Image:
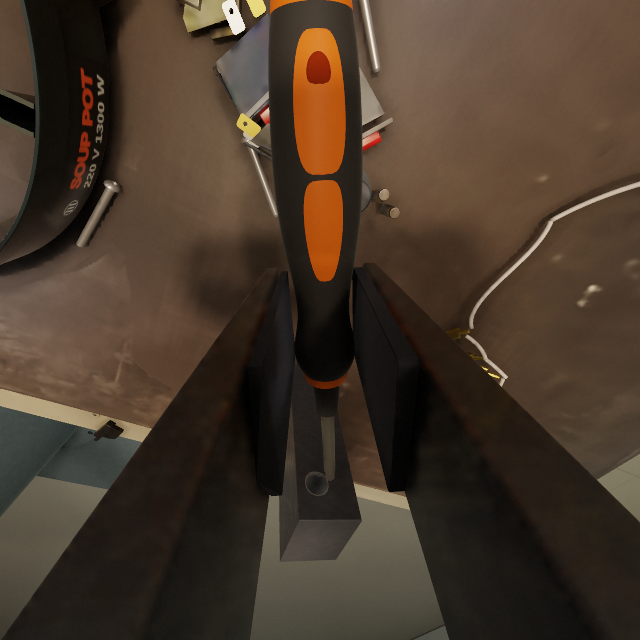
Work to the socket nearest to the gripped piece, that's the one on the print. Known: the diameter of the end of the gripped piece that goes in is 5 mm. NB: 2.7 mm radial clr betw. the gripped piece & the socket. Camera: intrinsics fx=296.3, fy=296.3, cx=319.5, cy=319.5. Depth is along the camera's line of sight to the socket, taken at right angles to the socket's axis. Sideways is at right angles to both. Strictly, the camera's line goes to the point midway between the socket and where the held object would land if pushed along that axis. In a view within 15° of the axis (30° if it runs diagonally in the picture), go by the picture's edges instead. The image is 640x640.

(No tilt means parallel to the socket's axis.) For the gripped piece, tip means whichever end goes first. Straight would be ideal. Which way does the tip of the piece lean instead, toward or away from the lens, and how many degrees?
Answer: Away from the lens, 9°
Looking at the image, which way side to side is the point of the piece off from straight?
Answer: Right
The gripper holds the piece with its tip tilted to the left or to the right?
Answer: The tip is tilted to the right.
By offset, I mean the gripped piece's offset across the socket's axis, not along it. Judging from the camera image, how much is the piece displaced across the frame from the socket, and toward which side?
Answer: 4.7 mm toward the right
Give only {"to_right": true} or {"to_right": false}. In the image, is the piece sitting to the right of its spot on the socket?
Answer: {"to_right": true}
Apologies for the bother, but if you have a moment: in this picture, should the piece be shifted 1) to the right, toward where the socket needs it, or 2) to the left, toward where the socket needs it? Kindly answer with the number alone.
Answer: 2
